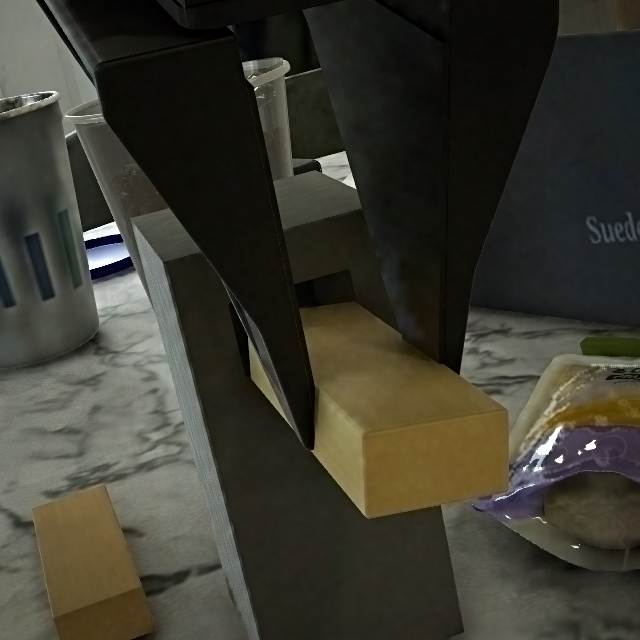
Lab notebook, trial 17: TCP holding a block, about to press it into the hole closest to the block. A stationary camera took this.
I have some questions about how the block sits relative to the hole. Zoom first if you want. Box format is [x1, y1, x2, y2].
[140, 170, 490, 520]
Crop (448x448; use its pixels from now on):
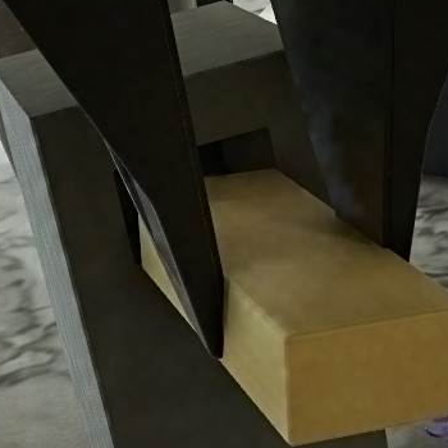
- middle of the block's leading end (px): (209, 217)
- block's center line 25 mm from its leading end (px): (255, 260)
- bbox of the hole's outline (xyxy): [112, 126, 287, 266]
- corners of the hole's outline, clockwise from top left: (112, 170), (268, 126), (287, 221), (135, 266)
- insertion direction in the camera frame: [-0.29, -0.26, 0.92]
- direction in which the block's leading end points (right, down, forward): [-0.30, -0.25, 0.92]
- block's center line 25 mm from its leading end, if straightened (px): (252, 261)
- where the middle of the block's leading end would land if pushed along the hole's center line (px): (204, 213)
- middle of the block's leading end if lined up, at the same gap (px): (206, 200)
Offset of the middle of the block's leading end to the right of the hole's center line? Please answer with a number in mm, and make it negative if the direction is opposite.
0
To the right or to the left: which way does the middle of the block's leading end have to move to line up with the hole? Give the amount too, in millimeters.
0 mm
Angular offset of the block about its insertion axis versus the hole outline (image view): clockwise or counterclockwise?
clockwise
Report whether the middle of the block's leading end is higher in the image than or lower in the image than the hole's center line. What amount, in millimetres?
lower, 3 mm
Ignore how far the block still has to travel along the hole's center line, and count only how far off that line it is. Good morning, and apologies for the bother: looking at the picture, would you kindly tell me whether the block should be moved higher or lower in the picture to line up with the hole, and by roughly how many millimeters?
Higher, by 3 mm
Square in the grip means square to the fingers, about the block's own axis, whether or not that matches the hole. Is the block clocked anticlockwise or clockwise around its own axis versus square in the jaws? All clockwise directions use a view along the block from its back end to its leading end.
clockwise
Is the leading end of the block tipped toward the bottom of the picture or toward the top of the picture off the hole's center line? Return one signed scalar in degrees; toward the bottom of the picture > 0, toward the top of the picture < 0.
0
